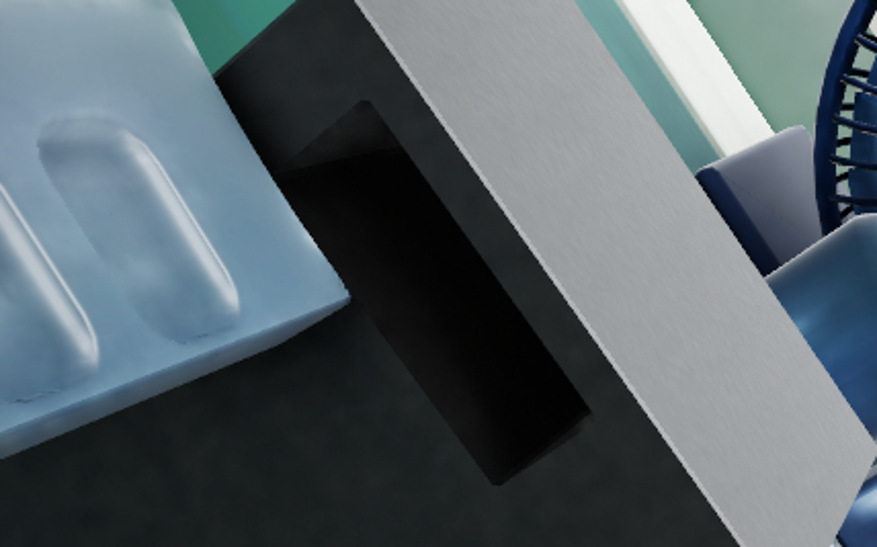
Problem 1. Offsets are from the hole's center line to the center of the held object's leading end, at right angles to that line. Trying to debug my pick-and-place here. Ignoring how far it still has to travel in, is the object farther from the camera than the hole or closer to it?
Farther
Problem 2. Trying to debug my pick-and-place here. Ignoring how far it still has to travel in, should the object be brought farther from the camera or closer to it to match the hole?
Closer
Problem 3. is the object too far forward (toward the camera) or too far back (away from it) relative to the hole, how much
too far back, 16.1 mm
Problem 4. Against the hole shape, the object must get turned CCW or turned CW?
CCW
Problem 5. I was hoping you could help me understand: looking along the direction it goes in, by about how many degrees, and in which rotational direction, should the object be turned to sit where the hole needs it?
5.8° counterclockwise
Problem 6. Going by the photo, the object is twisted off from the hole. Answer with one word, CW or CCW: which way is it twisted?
CW
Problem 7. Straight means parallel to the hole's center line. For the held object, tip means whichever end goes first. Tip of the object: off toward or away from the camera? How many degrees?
Away, 2.3°
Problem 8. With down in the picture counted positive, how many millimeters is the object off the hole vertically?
-17.5 mm
